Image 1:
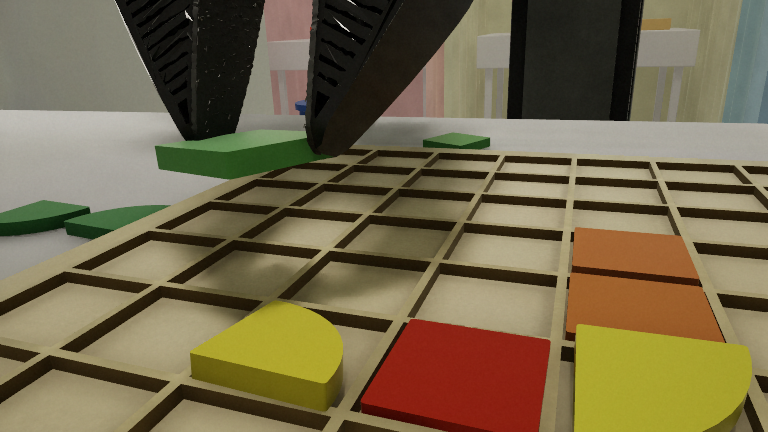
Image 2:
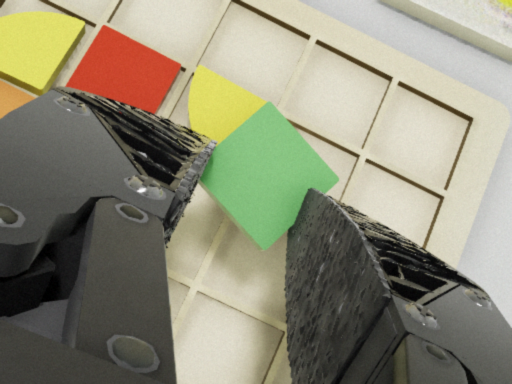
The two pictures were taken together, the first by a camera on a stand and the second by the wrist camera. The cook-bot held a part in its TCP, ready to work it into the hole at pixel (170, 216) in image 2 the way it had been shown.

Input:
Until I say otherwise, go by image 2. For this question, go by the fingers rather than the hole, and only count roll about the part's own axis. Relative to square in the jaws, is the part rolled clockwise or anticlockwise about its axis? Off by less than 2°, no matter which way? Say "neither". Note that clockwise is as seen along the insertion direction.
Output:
Clockwise
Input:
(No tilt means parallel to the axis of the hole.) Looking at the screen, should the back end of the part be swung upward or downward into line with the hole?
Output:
upward
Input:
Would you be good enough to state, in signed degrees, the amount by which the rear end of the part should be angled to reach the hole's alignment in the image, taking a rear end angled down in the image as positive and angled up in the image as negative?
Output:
-4°
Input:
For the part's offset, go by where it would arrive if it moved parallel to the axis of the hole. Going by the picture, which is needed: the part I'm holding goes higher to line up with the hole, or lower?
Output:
lower
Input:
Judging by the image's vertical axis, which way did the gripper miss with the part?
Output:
Up
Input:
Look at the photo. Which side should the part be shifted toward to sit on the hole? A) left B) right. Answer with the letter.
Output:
A
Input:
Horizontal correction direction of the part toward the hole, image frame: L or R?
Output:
L
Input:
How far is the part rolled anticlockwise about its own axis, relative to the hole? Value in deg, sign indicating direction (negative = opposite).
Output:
-22
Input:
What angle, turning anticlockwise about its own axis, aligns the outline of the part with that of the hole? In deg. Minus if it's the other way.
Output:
+22
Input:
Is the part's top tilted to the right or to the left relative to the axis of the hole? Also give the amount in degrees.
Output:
Right, 1°
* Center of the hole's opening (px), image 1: (358,278)
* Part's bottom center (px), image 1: (249,162)
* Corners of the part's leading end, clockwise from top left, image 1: (157,169), (262,149), (339,155), (229,179)
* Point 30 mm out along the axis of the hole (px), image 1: (352,154)
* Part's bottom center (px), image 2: (262,177)
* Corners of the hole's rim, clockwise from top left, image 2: (148,153), (234,195), (193,281), (103,238)
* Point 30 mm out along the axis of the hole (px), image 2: (176,193)
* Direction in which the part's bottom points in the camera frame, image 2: [-0.20, 0.15, 0.97]
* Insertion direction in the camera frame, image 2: [-0.18, 0.22, 0.96]
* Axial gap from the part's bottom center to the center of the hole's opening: 30.6 mm
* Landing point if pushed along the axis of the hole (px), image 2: (243,202)
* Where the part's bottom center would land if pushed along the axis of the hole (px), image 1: (264,294)
